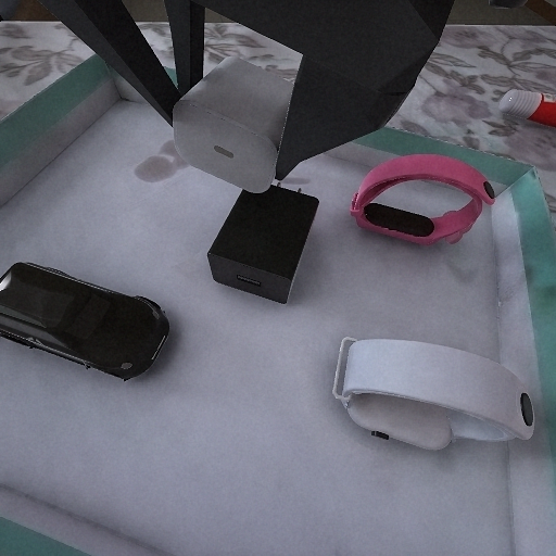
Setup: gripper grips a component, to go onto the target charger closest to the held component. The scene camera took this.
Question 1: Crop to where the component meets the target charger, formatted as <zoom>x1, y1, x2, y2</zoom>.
<zoom>60, 50, 370, 360</zoom>
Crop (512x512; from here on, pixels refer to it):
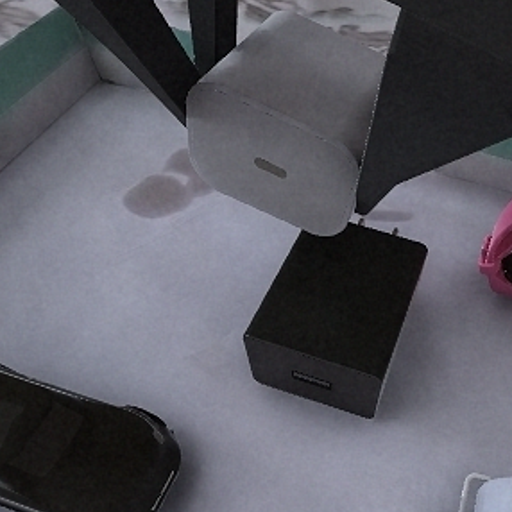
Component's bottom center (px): (295, 169)
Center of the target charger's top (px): (342, 285)
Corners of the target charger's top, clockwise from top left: (312, 209), (428, 244), (379, 378), (241, 333)
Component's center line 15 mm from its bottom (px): (303, 121)
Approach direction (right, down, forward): [-0.07, 0.48, 0.87]
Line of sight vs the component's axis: 53°
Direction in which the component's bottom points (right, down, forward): [-0.26, 0.47, 0.84]
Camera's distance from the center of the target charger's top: 13.9 cm
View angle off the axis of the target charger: 40°
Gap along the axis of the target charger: 17.0 mm
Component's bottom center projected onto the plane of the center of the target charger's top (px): (298, 215)
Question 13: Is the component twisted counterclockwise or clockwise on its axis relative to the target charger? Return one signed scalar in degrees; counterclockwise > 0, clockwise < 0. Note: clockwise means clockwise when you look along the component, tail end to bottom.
0
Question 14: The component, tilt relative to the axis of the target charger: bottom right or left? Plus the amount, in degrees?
11° left
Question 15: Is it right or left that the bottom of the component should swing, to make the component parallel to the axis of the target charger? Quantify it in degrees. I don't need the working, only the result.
11° right
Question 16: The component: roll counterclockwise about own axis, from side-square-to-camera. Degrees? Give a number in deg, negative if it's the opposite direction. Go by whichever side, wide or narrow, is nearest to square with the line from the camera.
-16
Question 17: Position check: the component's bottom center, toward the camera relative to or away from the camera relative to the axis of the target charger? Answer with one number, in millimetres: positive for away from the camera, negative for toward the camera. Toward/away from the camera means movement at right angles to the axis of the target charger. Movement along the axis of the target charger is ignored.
28.3
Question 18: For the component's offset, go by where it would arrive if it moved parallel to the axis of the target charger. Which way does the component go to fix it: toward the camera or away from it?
Toward the camera, 28.3 mm.
